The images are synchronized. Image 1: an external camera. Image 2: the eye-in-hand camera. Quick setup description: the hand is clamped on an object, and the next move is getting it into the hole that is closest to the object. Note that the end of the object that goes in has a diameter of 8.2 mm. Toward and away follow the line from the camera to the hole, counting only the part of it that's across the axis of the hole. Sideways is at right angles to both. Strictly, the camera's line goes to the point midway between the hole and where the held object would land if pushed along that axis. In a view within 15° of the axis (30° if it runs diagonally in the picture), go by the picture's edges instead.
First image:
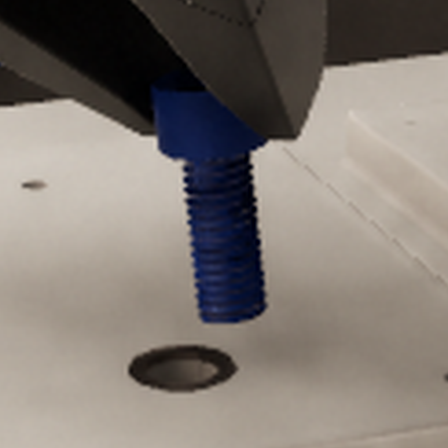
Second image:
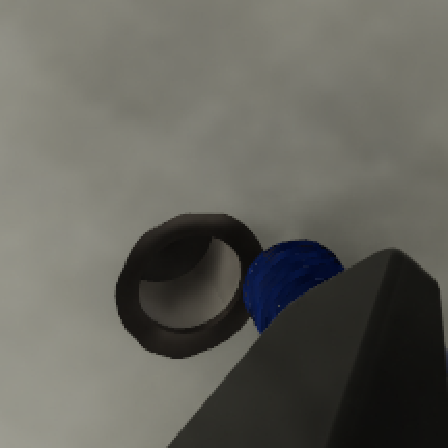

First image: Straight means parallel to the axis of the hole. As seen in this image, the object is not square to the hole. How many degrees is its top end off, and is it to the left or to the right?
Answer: 5 degrees, to the left
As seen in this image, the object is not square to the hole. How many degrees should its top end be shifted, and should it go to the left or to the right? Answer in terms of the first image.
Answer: 5 degrees, to the right
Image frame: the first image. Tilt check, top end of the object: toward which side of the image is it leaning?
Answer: Left
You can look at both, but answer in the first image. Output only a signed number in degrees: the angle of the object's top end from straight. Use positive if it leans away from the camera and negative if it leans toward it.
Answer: 3
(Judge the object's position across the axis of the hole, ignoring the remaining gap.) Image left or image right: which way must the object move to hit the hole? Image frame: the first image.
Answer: Image left
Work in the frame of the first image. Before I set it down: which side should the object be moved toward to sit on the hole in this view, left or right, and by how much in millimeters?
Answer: Left, 6.0 millimeters
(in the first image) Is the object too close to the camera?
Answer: No.
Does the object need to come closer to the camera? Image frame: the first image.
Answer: Yes.
